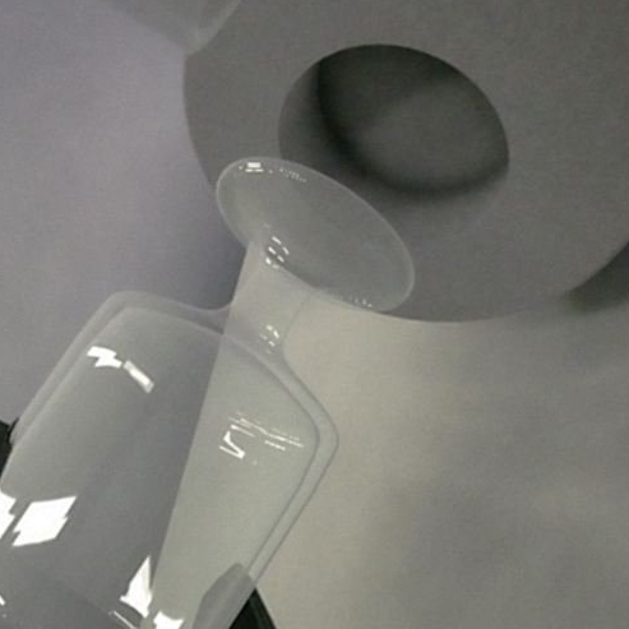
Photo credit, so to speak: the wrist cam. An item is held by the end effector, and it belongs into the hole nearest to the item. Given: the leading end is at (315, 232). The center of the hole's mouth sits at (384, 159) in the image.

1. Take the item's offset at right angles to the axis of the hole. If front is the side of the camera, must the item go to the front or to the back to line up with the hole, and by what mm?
To the front, 7.4 mm.
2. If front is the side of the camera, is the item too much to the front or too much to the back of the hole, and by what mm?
Too much to the back, 7.4 mm.
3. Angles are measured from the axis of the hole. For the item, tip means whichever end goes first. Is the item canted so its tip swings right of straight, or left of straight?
Right
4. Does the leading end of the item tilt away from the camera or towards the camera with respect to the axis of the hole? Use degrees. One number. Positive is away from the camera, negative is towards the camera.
-17
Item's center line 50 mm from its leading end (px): (209, 392)
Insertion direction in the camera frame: [0.50, -0.77, 0.40]
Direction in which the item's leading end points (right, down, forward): [0.55, -0.82, 0.12]
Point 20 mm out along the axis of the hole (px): (354, 208)
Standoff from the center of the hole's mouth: 26.2 mm
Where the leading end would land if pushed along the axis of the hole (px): (355, 168)
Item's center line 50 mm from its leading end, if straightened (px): (224, 379)
